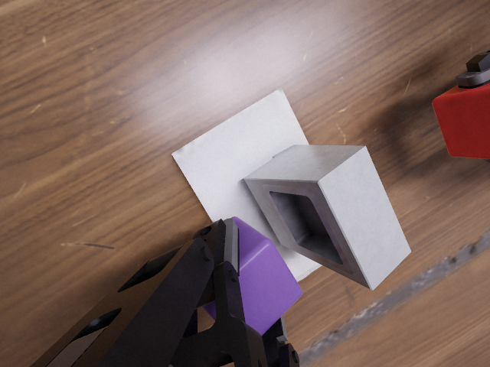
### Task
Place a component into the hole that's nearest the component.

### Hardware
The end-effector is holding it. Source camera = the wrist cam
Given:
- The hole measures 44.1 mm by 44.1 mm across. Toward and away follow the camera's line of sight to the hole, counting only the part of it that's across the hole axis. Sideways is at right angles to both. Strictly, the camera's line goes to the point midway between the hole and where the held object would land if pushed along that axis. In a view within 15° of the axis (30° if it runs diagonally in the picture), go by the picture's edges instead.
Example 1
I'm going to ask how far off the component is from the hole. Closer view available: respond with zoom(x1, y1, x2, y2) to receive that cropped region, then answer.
zoom(160, 117, 410, 367)
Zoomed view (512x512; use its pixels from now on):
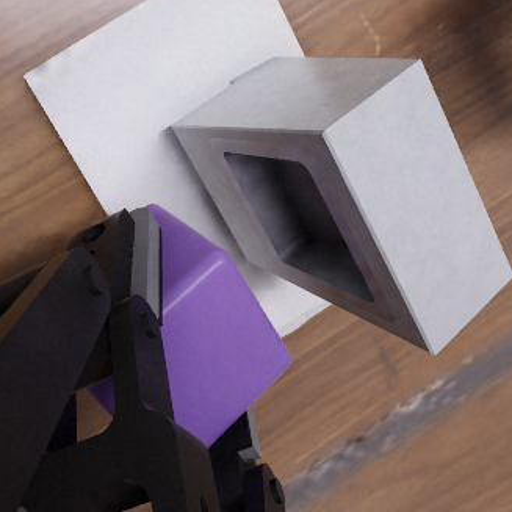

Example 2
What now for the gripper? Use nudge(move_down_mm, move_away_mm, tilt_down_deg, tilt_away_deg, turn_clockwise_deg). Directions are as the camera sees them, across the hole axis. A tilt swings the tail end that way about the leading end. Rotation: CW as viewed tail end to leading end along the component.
nudge(0.6, -0.3, -3, -3, -10)

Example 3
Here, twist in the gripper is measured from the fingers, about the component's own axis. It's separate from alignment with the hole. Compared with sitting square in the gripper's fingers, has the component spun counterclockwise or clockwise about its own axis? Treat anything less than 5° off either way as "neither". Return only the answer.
neither
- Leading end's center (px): (220, 274)
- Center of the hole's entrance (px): (291, 220)
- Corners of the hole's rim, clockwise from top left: (220, 151), (304, 162), (378, 305), (281, 262)
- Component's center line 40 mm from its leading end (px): (104, 379)
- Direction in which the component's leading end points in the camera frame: [0.76, -0.59, 0.27]
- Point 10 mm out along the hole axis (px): (265, 241)
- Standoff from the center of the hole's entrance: 0.0258 m
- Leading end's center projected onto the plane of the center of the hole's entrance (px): (289, 219)
